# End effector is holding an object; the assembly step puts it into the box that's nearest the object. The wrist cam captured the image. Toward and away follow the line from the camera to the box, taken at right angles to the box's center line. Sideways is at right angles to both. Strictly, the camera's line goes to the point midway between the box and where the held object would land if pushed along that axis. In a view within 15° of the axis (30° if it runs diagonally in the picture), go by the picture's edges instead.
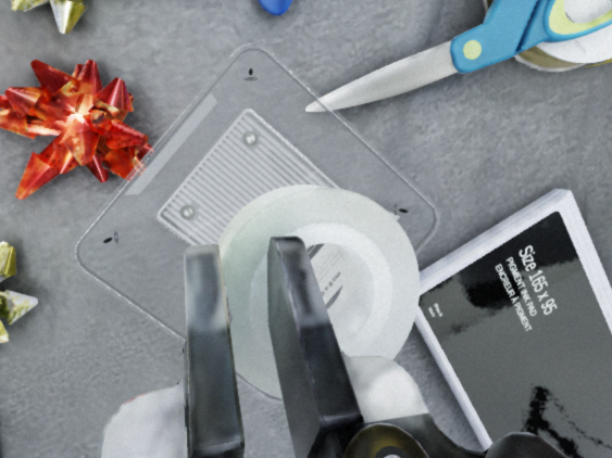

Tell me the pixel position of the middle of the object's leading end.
(301, 275)

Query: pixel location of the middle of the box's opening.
(268, 236)

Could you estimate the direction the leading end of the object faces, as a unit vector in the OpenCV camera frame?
[-0.25, -0.09, 0.96]

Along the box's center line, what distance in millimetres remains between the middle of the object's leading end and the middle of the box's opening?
Can't tell exactly when looking along the axis: roughly 23 to 38 mm. A look from the side would settle it.

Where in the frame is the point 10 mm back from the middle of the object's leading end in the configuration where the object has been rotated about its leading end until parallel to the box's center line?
(308, 288)

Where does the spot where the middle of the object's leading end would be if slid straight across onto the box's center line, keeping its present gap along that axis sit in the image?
(277, 258)

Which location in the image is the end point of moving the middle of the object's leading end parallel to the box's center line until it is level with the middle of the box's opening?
(288, 250)

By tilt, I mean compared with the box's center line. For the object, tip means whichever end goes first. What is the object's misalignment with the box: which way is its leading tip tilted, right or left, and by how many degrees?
Left, 6.3 degrees

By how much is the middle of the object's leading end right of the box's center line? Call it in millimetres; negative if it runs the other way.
4

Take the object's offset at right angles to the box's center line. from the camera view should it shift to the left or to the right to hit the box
to the left

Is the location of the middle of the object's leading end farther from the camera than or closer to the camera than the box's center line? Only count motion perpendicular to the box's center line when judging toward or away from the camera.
farther
